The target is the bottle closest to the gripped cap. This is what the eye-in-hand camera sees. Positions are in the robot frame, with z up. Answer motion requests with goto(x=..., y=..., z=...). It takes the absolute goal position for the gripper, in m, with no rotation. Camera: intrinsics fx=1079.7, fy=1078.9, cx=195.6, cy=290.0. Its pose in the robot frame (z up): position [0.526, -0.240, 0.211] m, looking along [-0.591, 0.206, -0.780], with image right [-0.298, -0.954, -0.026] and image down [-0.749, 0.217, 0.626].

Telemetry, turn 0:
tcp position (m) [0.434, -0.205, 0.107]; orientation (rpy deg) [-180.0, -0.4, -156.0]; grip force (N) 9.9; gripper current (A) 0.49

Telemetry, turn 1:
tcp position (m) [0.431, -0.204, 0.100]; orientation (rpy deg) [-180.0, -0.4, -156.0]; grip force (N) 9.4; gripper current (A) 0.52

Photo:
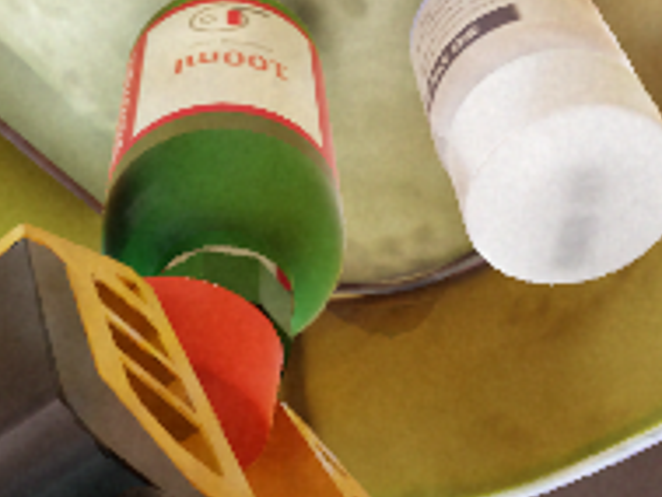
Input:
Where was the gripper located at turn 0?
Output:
[0.434, -0.205, 0.107]

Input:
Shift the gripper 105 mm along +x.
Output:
goto(x=0.536, y=-0.204, z=0.100)

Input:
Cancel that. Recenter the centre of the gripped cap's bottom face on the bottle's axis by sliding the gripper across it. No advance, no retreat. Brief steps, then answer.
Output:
Now at [0.431, -0.204, 0.100]
Move by [-0.007, -0.002, 0.000]
x: 0.431 - 0.007 = 0.424
y: -0.204 - 0.002 = -0.206
z: 0.100 + 0.000 = 0.100
Answer: goto(x=0.424, y=-0.206, z=0.100)
